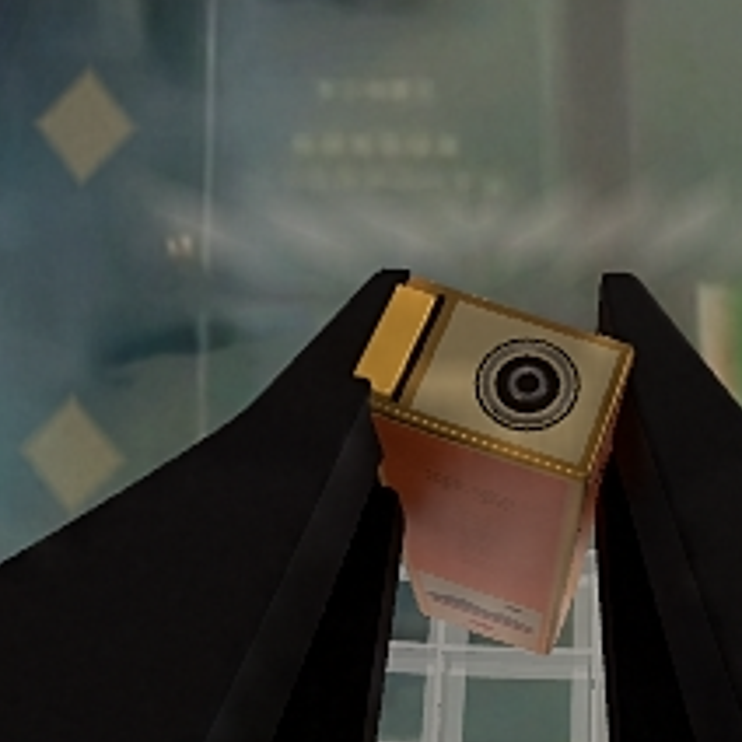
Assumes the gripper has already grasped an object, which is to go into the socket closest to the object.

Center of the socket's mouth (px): (520, 600)
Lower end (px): (499, 597)
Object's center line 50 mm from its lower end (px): (497, 494)
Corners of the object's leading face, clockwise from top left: (450, 537), (579, 580), (549, 657), (417, 612)
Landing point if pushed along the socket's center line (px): (499, 598)
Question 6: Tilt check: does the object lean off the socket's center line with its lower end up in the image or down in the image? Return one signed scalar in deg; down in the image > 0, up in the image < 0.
-1
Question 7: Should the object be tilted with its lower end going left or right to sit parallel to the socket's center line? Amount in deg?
Right, 1°
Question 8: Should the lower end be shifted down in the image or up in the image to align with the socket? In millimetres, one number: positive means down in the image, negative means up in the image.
0.3
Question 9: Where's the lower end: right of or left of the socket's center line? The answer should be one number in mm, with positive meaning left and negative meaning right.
2.6
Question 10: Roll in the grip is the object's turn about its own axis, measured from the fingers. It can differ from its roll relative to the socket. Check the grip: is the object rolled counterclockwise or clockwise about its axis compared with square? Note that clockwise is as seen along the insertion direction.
Clockwise
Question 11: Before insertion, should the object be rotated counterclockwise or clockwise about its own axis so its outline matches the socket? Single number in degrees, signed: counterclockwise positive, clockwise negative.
19
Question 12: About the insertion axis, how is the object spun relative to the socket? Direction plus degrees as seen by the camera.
CW 19°
